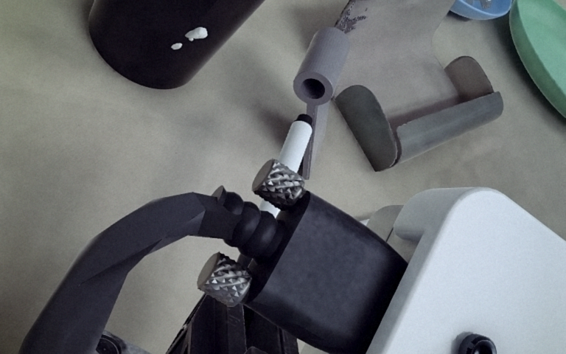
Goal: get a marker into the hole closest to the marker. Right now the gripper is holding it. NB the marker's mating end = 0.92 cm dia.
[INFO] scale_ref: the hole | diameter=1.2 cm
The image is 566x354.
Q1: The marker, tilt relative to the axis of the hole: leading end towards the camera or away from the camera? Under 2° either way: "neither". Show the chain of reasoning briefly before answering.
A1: Leading end at (305, 119)
20 mm back along its center line: (292, 153)
If it were straight, that would be at (293, 149)
The difference has a component of 4.5 px away from the camera
At about 1.69 px/mm, that's 4.5 / 1.69 = 2.7 mm
Its tail end leans asin(2.7 / 20) = 8° that way, so its leading end points towards the camera
Answer: Towards

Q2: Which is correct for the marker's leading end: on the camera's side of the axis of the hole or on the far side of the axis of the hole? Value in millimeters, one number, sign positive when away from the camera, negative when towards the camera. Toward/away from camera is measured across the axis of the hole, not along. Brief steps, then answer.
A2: Leading end at (305, 119), hole at (312, 88)
Gap along the axis ≈ 29.6 mm
Pushed straight in, it lands at (321, 79)
Its miss has a component of 11.5 px towards the camera
Scale that way ≈ 1.67 px/mm
Offset = 11.5 / 1.67 = 6.9 mm
Answer: -6.9

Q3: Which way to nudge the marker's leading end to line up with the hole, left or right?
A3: Left
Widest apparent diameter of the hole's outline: 25 px
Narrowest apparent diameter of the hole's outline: 20 px
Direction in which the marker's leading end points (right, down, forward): [0.30, -0.77, 0.56]
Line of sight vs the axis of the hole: 39°
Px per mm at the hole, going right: 2.1
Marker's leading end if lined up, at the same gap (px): (296, 128)
